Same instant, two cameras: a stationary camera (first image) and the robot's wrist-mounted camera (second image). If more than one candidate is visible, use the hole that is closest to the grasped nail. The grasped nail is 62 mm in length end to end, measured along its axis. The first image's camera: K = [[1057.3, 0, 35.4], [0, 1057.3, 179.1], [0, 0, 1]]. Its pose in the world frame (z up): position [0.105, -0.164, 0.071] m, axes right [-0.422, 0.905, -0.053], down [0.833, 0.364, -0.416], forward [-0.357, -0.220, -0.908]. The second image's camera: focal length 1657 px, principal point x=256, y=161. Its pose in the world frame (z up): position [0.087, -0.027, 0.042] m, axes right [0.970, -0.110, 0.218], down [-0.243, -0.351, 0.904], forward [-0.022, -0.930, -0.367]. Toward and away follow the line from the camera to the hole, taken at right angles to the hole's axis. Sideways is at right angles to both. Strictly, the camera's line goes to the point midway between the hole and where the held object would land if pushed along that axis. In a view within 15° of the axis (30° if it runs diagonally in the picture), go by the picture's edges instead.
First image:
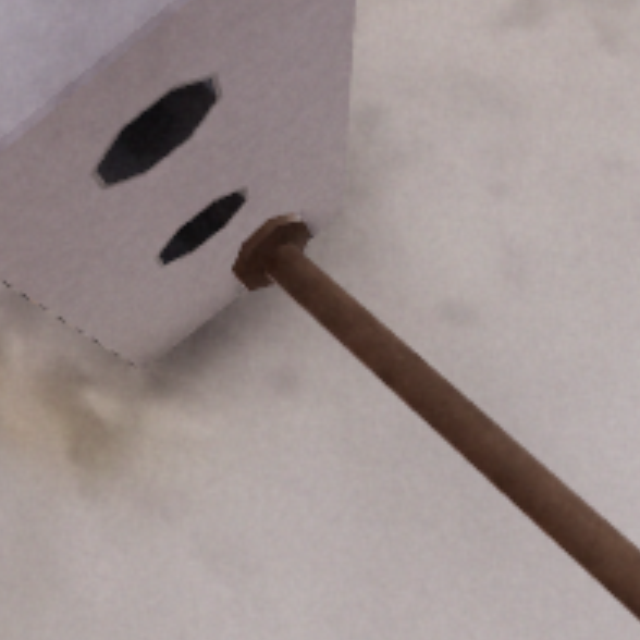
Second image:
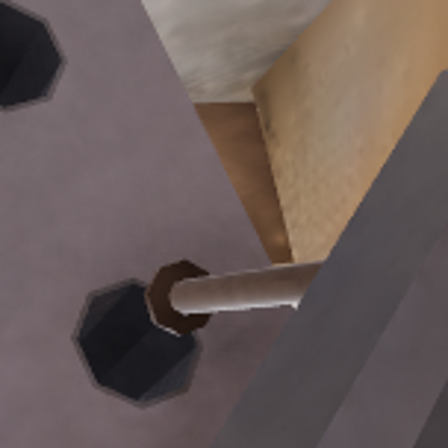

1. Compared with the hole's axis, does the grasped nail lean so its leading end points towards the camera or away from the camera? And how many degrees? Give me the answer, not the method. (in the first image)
17° away
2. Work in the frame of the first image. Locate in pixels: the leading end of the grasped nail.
x=267, y=248
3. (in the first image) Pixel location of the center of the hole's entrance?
x=158, y=133
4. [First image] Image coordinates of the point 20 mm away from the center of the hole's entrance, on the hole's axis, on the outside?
x=333, y=340
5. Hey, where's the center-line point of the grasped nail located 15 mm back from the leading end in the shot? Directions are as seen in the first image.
x=425, y=391
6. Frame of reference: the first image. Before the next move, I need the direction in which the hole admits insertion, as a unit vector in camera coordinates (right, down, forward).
[-0.57, -0.73, 0.37]
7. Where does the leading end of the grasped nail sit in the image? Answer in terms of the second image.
x=179, y=297
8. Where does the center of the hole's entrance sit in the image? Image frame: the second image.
x=138, y=342
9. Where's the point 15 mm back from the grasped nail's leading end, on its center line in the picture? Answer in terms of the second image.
x=254, y=288
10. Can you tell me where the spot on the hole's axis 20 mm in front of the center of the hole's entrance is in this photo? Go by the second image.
x=219, y=261
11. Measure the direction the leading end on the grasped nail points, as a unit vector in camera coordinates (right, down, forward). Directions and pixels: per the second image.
[-0.44, 0.12, 0.89]
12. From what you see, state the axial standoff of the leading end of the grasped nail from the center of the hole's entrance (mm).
12.1
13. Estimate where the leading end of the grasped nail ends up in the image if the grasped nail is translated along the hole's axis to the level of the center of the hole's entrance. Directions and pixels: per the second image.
x=132, y=344
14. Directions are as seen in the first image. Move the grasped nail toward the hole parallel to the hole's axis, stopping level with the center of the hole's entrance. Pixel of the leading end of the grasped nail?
x=164, y=128
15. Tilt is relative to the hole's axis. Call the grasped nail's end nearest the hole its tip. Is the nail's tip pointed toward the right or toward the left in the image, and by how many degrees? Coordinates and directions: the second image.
Toward the left, 4°
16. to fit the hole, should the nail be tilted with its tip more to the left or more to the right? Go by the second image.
right
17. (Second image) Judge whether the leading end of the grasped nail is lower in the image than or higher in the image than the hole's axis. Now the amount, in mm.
0.3 mm lower
